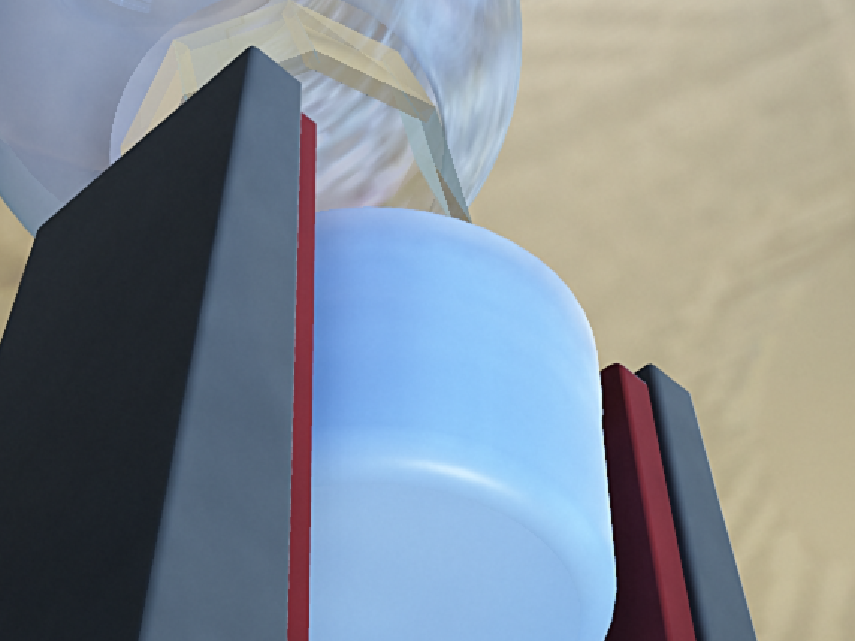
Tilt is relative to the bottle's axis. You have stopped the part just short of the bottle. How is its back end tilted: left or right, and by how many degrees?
Left, 15°

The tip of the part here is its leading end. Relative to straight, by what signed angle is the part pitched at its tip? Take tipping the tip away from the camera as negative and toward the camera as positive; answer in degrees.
+19°

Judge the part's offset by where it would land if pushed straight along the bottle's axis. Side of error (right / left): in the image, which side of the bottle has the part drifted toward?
Right

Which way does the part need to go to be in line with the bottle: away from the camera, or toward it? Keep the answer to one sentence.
It needs to go toward the camera.

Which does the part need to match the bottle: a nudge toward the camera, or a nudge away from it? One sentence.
It needs a nudge toward the camera.
